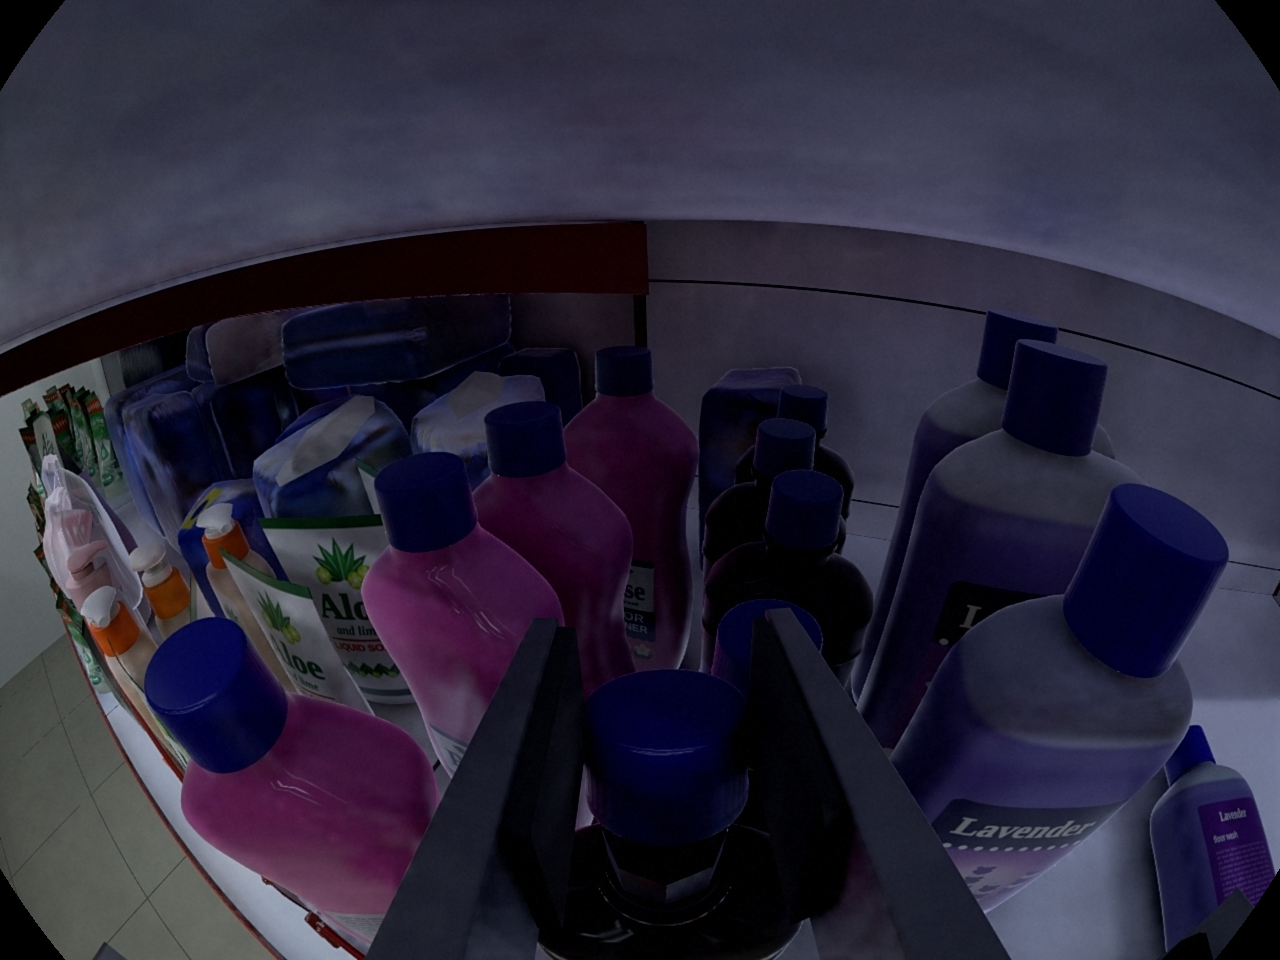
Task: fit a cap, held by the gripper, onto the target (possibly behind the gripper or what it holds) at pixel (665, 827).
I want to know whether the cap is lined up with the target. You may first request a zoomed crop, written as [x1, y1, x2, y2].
[490, 660, 760, 930]
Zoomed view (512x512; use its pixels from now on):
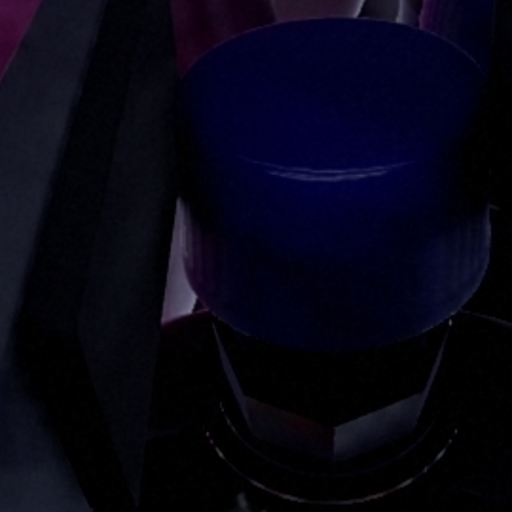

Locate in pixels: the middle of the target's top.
(333, 318)

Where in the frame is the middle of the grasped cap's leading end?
(335, 248)

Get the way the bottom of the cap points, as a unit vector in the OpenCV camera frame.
[0.04, 0.99, 0.10]

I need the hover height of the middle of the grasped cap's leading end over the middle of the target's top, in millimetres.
7.6 mm

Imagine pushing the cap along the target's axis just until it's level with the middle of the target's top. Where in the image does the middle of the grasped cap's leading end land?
(335, 281)

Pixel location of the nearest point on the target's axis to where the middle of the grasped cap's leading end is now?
(333, 286)

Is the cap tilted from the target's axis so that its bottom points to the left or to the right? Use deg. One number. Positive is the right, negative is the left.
2

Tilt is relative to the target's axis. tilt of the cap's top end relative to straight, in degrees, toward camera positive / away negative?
-21°

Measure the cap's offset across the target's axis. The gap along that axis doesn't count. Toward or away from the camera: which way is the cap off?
Away from the camera

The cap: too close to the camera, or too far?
Too far

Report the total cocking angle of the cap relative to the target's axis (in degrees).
21°
